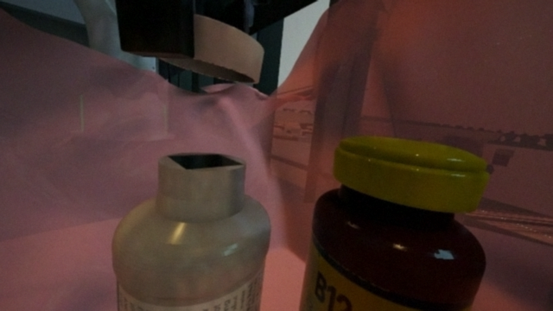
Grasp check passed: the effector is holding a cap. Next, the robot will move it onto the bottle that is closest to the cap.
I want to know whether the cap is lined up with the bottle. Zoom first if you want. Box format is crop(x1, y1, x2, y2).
crop(100, 20, 320, 240)
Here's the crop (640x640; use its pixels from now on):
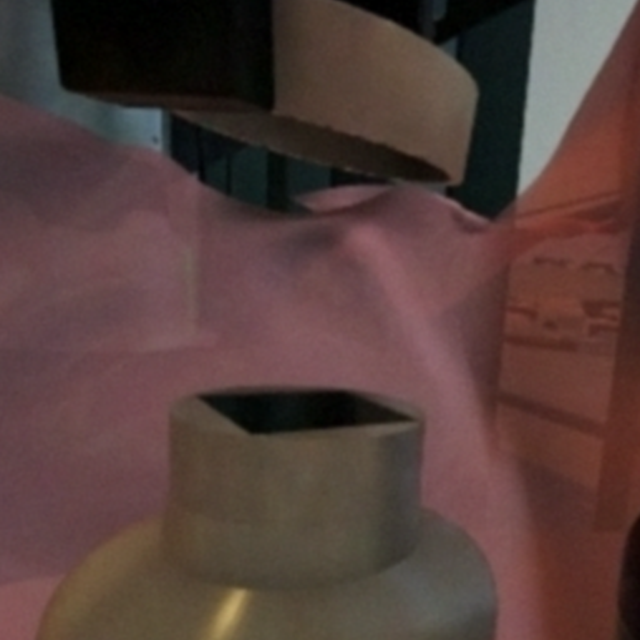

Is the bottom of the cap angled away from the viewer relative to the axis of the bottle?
yes

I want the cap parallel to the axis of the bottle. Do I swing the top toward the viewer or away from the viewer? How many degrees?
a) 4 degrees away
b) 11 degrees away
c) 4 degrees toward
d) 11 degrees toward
a

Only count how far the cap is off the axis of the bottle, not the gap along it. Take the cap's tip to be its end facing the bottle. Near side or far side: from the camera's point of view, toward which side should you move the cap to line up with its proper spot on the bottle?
Near side

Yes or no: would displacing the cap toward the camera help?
Yes

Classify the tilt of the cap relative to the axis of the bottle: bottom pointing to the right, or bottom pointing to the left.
left

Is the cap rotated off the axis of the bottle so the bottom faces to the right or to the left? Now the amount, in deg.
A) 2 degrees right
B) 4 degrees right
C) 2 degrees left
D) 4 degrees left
D

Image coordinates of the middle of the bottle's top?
(307, 407)

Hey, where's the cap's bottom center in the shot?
(324, 149)

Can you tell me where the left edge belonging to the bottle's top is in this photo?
(170, 402)

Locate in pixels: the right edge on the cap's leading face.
(458, 184)

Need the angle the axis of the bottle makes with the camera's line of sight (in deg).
77 degrees

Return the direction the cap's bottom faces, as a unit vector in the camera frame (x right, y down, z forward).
[-0.20, 0.96, 0.21]

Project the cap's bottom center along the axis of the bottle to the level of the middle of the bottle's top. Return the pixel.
(312, 389)

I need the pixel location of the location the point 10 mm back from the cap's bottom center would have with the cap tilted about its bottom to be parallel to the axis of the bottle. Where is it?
(328, 72)
